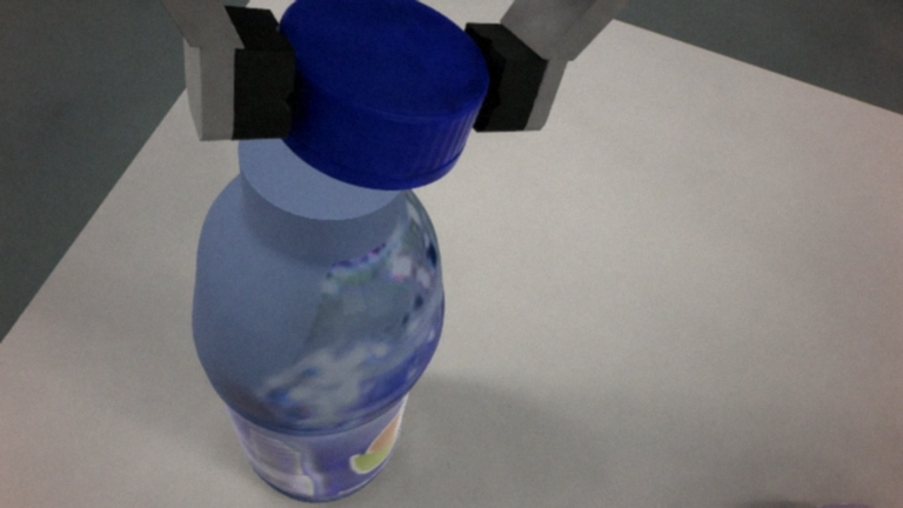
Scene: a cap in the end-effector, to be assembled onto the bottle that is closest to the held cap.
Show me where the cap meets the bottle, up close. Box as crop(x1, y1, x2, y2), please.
crop(160, 0, 640, 480)
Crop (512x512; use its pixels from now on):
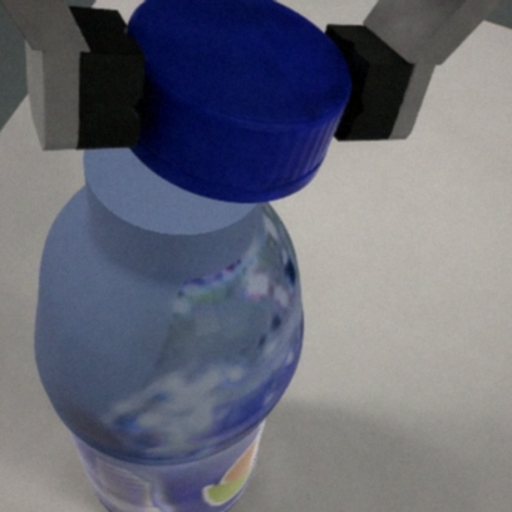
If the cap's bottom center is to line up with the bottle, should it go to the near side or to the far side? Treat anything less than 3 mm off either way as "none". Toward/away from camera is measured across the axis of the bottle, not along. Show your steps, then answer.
Bottom at (223, 126), bottle at (177, 163)
Gap along the axis ≈ 5.4 mm
Pushed straight on, it lands at (221, 144)
Its miss has a component of 22.2 px to the far side
Scale that way ≈ 3.9 px/mm
Offset = 22.2 / 3.9 = 5.7 mm
Answer: near side
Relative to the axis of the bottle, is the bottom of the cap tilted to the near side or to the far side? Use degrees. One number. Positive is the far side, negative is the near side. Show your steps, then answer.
Bottom at (223, 126)
10 mm back along its center line: (234, 84)
If it were straight, that would be at (227, 87)
The difference has a component of 4.4 px to the far side
At about 3.93 px/mm, that's 4.4 / 3.93 = 1.1 mm
Its rear end leans asin(1.1 / 10) = 6° that way, so its bottom points to the near side
Answer: -6
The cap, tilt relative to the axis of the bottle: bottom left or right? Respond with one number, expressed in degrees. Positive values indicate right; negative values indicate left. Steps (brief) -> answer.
Bottom at (223, 126)
10 mm back along its center line: (234, 84)
If it were straight, that would be at (227, 87)
The difference has a component of 7.1 px right
At about 5.58 px/mm, that's 7.1 / 5.58 = 1.3 mm
Its rear end leans asin(1.3 / 10) = 7° that way, so its bottom points left
Answer: -7
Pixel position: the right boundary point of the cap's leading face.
(323, 146)
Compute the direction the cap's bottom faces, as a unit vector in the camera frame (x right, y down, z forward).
[-0.30, 0.59, 0.74]
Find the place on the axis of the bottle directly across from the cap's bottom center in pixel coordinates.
(177, 144)
